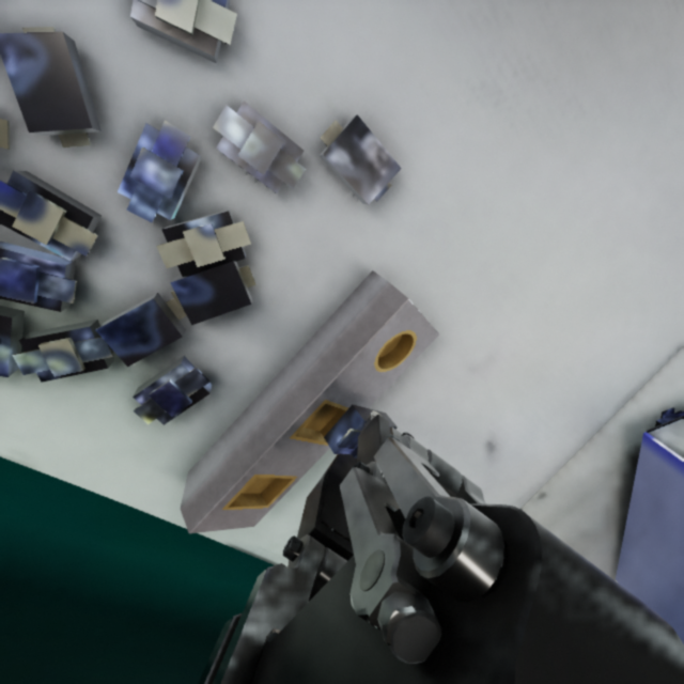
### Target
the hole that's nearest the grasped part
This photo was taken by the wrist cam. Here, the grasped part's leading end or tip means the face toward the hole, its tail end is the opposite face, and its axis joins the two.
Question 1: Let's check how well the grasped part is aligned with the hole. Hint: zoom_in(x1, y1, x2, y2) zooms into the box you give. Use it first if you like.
zoom_in(240, 340, 400, 500)
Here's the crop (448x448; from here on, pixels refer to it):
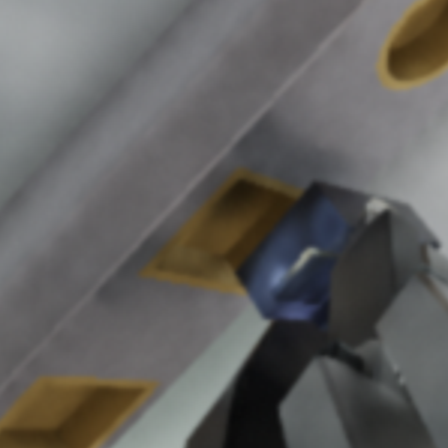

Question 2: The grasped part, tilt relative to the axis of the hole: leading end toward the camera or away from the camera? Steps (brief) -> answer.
Leading end at (325, 236)
10 mm back along its center line: (361, 285)
If it were straight, that would be at (364, 285)
The difference has a component of 1.5 px toward the camera
At about 2.53 px/mm, that's 1.5 / 2.53 = 0.6 mm
Its tail end leans asin(0.6 / 10) = 3° that way, so its leading end points away from the camera
So: away

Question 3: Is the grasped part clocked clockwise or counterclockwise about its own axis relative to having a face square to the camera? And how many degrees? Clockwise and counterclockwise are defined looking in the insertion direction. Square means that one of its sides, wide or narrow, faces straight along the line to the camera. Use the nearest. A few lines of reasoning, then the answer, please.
Across its leading end, its midline runs from (287, 279) to (364, 192)
Square to the camera, that would run from (275, 273) to (375, 200)
So it's rolled about 24° counterclockwise
So: 24° counterclockwise

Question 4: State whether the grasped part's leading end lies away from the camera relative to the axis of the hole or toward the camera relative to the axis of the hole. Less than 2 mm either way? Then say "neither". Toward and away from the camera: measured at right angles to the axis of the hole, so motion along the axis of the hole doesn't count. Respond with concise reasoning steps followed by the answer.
Leading end at (325, 236), hole at (242, 236)
Gap along the axis ≈ 11.6 mm
Pushed straight in, it lands at (284, 184)
Its miss has a component of 15.7 px toward the camera
Scale that way ≈ 2.87 px/mm
Offset = 15.7 / 2.87 = 5.5 mm
So: toward

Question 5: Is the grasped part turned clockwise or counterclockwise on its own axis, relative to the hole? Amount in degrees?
7° counterclockwise

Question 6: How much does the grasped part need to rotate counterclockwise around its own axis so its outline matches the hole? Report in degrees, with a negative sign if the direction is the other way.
-7

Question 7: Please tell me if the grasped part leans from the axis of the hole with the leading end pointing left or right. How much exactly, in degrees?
2° right

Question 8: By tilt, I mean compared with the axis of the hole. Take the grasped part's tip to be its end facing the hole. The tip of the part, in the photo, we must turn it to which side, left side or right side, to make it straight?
left
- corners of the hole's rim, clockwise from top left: (239, 178), (322, 207), (245, 287), (153, 269)
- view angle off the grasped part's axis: 62°
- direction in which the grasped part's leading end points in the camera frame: [-0.50, -0.60, 0.63]
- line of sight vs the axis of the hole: 63°
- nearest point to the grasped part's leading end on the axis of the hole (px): (281, 290)
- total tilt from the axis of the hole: 4°
